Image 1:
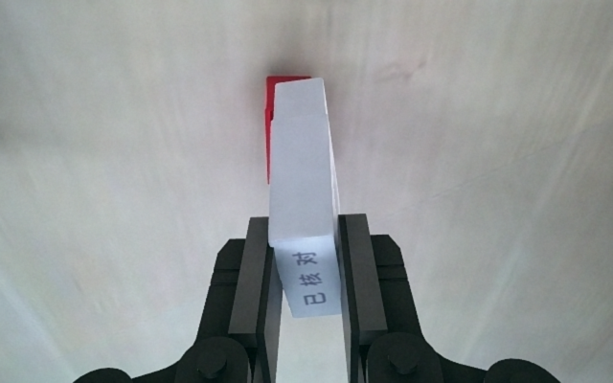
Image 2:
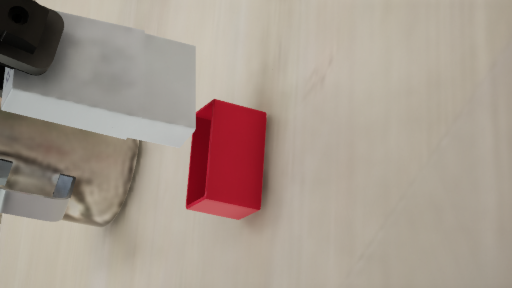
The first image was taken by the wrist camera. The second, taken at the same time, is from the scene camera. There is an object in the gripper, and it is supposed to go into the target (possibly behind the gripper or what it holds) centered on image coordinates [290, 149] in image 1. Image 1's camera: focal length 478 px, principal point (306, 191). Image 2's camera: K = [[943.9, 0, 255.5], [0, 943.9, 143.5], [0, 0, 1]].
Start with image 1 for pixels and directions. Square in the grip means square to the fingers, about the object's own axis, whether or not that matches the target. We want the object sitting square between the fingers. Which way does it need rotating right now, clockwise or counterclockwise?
It needs rotating clockwise, by 6°.
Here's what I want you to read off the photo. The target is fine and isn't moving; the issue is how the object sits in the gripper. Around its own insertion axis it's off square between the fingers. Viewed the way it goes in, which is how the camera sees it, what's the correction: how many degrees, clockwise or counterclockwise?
6 degrees clockwise
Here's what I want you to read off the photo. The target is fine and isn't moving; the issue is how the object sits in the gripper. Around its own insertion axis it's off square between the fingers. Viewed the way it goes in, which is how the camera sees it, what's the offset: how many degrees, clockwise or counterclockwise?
6 degrees counterclockwise
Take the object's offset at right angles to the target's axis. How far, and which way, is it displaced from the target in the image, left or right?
6 mm right
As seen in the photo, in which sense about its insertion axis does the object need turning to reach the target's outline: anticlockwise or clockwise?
clockwise
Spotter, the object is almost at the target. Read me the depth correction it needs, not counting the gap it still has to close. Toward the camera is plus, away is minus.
-18 mm
